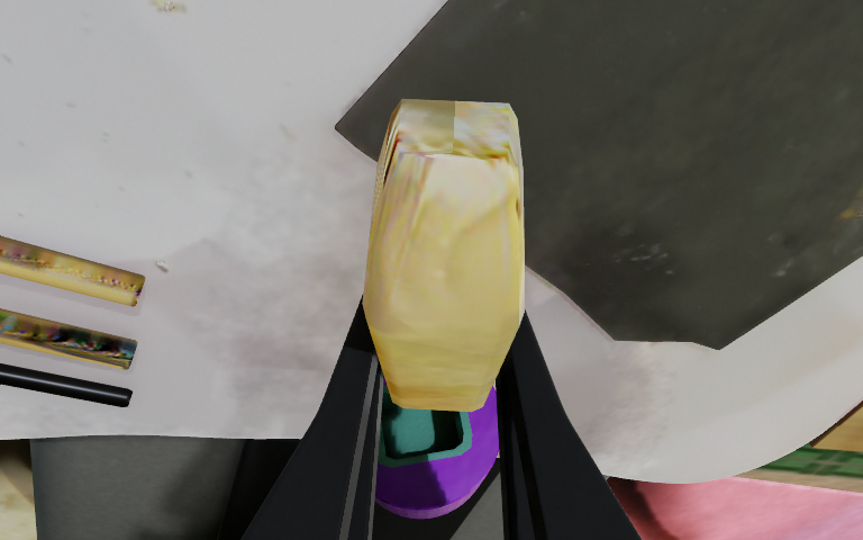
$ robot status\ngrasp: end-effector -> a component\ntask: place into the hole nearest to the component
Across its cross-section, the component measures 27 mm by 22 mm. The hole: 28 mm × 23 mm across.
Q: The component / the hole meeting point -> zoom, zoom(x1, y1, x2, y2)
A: zoom(260, 100, 700, 540)
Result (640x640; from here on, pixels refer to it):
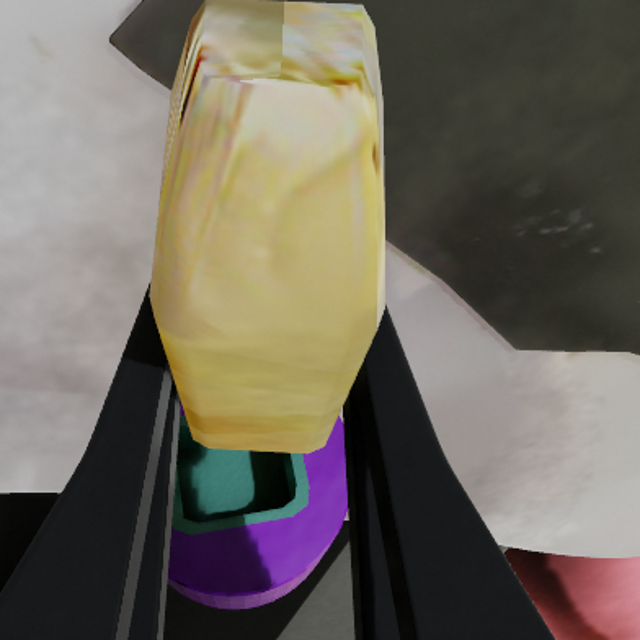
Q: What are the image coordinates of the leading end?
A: [261, 395]
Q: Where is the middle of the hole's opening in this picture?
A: [232, 465]
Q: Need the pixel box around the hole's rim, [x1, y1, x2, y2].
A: [167, 408, 300, 526]
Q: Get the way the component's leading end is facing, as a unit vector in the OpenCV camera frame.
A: [0.00, 0.40, 0.92]
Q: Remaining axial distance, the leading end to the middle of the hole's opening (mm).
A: Hard to tell when looking along the axis: about 29 to 51 mm. A side view would help.
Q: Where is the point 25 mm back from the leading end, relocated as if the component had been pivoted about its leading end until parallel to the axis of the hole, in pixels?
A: [263, 352]
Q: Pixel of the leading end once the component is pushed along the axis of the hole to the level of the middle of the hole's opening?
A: [258, 443]
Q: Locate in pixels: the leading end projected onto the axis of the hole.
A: [230, 421]
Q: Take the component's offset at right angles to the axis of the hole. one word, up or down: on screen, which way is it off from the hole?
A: up
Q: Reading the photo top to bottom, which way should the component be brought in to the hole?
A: Toward the bottom
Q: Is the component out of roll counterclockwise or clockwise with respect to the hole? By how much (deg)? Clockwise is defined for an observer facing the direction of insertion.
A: 13 deg clockwise
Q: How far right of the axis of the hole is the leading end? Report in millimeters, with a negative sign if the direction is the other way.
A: 6
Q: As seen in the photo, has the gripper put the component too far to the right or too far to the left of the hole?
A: It has put it too far to the right.
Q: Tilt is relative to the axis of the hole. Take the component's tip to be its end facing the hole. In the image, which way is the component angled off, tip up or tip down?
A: Tip up
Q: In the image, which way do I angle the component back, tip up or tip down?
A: Tip down
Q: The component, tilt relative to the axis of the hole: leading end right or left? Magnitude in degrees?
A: 0 deg
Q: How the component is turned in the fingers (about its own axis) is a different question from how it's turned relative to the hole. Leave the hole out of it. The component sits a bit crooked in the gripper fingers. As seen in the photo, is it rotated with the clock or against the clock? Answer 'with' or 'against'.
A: with
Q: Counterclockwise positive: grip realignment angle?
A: +2°
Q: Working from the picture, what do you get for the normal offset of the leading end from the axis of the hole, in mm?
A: 8
